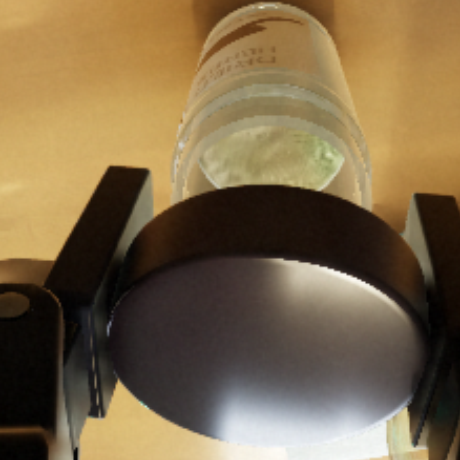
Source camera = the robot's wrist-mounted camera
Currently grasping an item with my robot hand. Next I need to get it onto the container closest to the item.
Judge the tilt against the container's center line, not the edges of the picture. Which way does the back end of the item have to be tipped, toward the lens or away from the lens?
Toward the lens

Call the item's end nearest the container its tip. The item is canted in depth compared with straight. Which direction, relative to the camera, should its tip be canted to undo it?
Away from the camera

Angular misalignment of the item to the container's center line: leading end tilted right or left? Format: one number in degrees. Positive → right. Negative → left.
4

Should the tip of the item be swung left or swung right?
It should be swung left.

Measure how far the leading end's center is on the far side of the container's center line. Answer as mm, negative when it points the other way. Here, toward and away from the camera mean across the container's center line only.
-4

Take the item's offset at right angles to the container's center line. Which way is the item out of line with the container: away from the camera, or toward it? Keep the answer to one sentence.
It is out of line toward the camera.

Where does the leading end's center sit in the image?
(271, 301)

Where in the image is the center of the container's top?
(271, 209)

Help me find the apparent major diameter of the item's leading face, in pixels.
305 px

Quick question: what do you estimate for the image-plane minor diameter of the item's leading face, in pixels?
204 px

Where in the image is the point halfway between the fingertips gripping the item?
(278, 228)

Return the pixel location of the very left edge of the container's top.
(170, 210)

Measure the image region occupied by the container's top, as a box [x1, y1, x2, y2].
[171, 115, 372, 291]

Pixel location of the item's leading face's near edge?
(268, 182)

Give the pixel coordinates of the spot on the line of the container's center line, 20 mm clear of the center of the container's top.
(271, 269)

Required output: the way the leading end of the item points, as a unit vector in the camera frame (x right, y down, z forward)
[0.13, -0.62, 0.77]

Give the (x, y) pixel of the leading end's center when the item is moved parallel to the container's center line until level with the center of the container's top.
(271, 189)

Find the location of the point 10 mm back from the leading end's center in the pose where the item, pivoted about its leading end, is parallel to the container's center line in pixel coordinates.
(271, 347)
